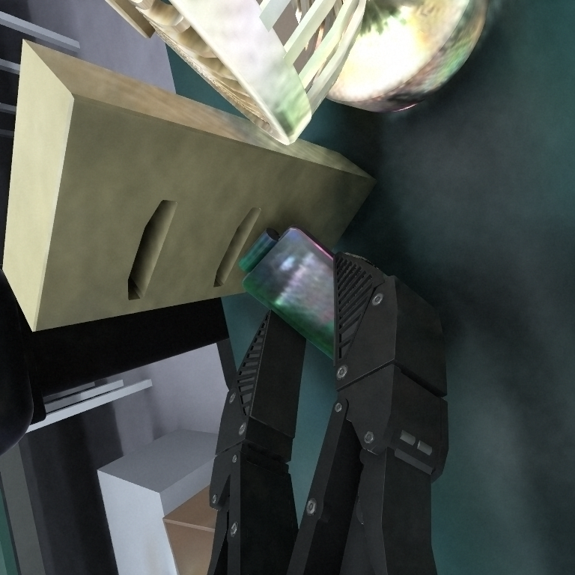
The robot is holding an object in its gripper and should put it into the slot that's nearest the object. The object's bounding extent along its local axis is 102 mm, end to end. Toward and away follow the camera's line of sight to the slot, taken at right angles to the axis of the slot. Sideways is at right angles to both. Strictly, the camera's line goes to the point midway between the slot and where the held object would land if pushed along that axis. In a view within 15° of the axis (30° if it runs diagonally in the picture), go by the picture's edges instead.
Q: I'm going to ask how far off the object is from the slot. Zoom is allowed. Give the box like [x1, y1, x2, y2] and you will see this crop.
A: [190, 110, 430, 350]
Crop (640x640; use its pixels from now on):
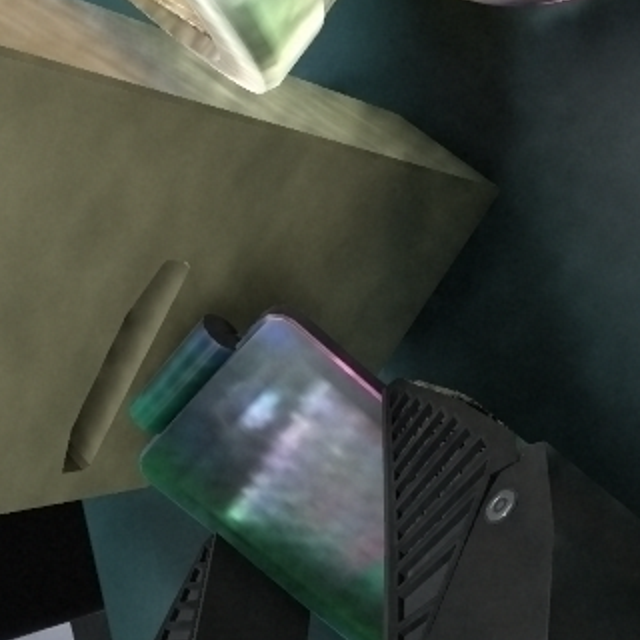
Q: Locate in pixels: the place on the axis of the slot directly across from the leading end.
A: (135, 393)
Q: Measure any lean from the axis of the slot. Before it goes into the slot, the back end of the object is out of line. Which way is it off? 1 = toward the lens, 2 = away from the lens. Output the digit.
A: 2
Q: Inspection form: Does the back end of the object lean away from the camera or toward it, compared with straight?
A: The back end leans 33° away from the camera.
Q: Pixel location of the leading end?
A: (166, 361)
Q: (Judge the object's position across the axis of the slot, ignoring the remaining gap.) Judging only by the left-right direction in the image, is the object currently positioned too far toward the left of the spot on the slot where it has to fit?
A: No
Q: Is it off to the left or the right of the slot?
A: right
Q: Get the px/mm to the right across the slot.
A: 5.1
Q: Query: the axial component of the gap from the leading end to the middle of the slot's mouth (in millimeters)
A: 6.0
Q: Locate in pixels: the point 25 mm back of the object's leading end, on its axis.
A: (265, 443)
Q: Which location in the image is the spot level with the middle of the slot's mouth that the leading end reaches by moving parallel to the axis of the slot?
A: (147, 342)
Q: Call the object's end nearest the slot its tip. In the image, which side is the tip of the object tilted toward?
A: Left
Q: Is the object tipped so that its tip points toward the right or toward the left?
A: Its tip points toward the left.
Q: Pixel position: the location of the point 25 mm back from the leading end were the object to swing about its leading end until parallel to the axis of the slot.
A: (248, 446)
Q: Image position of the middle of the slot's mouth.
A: (117, 373)
